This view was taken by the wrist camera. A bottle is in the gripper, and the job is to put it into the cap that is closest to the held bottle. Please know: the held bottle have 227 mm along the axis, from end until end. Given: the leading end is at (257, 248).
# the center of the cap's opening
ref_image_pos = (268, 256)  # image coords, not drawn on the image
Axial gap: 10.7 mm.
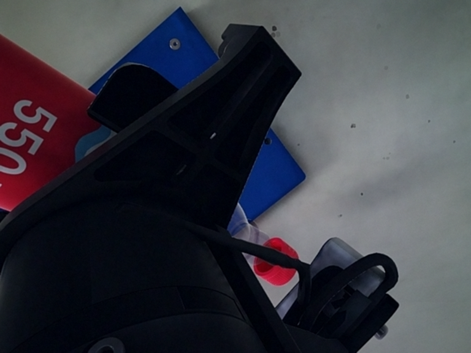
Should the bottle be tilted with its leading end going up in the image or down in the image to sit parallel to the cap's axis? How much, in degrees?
down, 7 degrees
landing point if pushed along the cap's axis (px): (267, 255)
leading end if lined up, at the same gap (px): (258, 248)
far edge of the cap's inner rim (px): (260, 250)
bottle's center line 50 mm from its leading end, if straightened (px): (205, 210)
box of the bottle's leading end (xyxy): [244, 231, 270, 265]
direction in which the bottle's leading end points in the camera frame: [0.69, 0.46, 0.56]

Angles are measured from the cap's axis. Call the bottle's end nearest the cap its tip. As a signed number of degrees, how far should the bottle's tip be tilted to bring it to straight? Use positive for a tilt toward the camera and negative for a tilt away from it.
+14°
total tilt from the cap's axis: 16 degrees
